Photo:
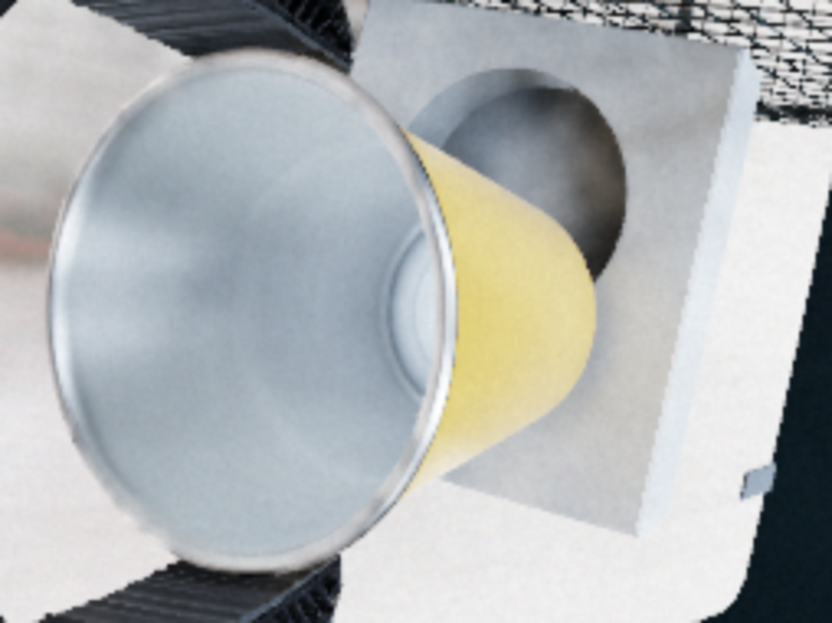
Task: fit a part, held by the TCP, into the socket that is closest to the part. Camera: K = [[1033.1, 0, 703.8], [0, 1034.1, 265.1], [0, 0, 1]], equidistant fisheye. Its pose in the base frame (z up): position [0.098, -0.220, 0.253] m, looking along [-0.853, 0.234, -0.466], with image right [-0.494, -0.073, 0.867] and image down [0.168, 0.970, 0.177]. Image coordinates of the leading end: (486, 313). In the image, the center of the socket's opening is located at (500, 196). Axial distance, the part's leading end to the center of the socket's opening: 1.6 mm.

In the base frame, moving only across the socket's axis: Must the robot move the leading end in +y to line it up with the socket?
No
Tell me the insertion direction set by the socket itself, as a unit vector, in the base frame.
[-0.92, 0.26, -0.28]
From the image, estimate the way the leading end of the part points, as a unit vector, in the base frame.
[-0.92, 0.26, -0.28]
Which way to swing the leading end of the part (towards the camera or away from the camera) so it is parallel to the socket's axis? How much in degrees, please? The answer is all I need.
0 deg
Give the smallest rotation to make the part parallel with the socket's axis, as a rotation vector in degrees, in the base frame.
[0, 0, 0]
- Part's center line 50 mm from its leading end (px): (394, 313)
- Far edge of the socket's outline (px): (386, 182)
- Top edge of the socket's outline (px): (521, 67)
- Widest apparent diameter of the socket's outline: 263 px
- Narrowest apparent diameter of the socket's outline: 239 px
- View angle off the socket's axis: 23 deg
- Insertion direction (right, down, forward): [0.19, 0.05, 0.98]
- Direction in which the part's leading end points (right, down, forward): [0.20, 0.05, 0.98]
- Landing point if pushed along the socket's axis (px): (488, 313)
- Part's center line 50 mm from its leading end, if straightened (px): (395, 313)
